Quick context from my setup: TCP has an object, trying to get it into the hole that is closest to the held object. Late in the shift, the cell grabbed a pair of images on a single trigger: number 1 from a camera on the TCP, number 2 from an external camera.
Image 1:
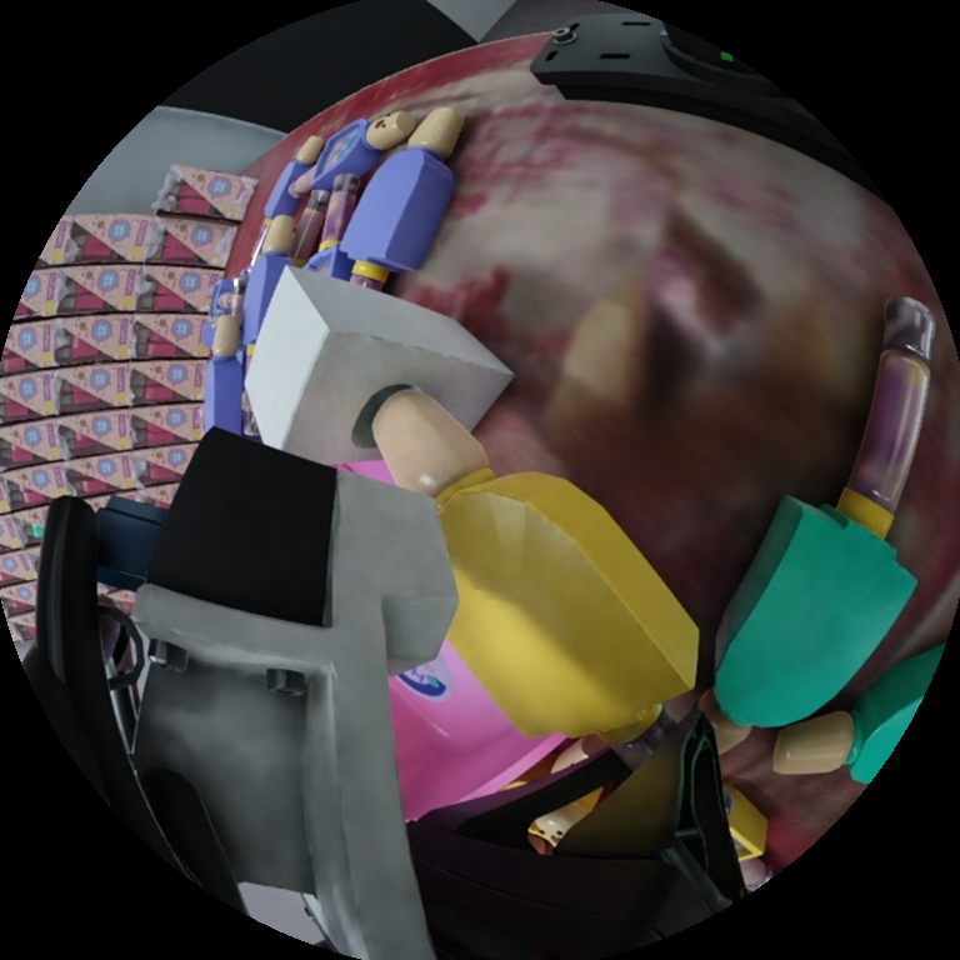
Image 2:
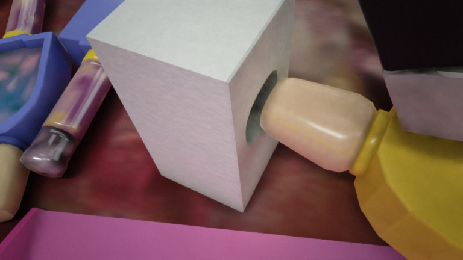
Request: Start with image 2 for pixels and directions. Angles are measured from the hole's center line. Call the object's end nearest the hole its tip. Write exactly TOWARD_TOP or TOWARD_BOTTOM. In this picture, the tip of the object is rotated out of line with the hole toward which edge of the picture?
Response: TOWARD_TOP
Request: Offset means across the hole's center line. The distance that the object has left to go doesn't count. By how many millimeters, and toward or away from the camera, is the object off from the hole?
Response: 3.1 mm away from the camera.
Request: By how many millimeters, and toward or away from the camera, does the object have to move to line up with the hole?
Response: 3.1 mm toward the camera.
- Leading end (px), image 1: (396, 409)
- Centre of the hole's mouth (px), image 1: (387, 417)
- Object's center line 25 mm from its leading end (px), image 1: (437, 466)
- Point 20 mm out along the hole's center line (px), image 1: (418, 460)
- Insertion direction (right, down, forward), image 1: [-0.59, -0.74, 0.31]
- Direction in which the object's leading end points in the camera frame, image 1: [-0.59, -0.77, 0.25]
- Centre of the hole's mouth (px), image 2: (262, 108)
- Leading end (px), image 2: (269, 101)
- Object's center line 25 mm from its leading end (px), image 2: (333, 128)
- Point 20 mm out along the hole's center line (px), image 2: (315, 126)
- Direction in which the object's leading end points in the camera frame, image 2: [-0.86, -0.40, 0.30]
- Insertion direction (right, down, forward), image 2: [-0.89, -0.34, 0.31]
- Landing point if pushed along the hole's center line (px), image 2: (267, 100)
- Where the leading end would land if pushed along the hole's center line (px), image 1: (395, 407)
